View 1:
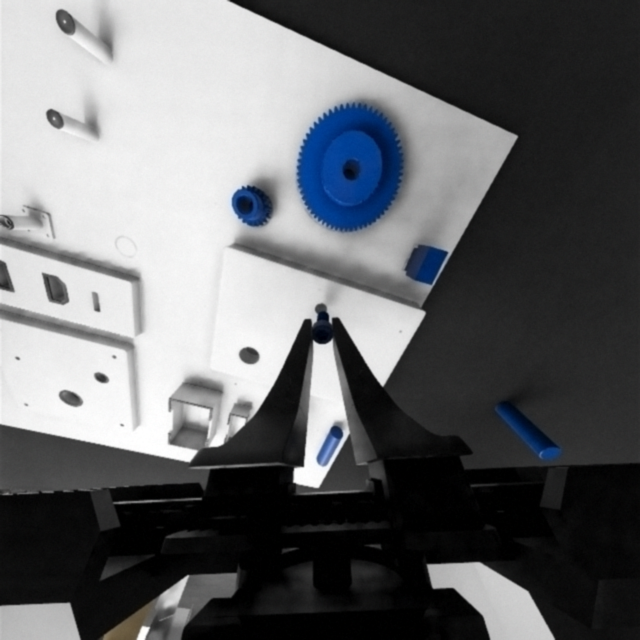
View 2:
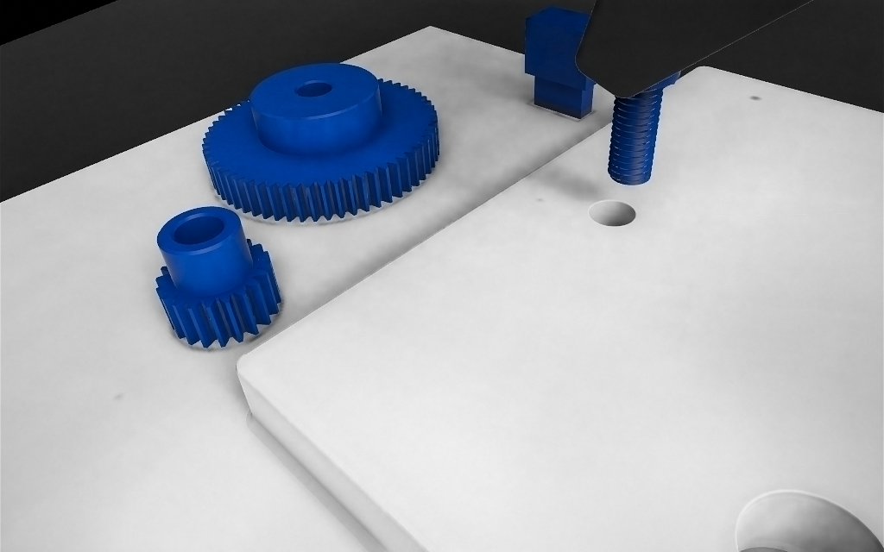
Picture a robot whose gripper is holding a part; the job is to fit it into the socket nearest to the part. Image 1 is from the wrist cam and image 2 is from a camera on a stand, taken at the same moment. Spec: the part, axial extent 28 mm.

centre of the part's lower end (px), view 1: (323, 316)
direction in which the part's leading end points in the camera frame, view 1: [0.04, -0.40, 0.91]
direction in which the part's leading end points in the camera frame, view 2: [0.08, 0.75, 0.65]
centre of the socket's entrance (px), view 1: (321, 309)
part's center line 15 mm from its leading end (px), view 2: (637, 102)
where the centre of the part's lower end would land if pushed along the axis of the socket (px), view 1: (323, 311)
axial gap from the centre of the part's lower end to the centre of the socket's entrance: 8.5 mm
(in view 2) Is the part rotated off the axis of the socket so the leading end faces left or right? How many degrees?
right, 1°
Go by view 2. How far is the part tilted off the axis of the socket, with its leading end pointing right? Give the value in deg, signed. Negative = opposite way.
1
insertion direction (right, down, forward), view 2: [0.06, 0.77, 0.64]
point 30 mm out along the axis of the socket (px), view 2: (629, 68)
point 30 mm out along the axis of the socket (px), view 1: (320, 327)
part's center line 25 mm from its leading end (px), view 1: (322, 332)
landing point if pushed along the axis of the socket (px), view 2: (624, 210)
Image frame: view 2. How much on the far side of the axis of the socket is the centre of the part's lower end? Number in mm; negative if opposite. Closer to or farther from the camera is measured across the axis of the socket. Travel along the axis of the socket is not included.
1.1
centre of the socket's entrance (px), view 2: (612, 212)
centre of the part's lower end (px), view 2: (628, 173)
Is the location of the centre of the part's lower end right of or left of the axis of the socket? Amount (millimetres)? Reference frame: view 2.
right, 2.3 mm
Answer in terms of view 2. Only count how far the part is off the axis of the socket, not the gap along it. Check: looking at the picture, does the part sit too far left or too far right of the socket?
Too far right
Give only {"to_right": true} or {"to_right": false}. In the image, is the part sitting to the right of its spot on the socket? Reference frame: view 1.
{"to_right": true}
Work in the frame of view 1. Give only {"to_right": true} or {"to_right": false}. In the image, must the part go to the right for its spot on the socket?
{"to_right": false}
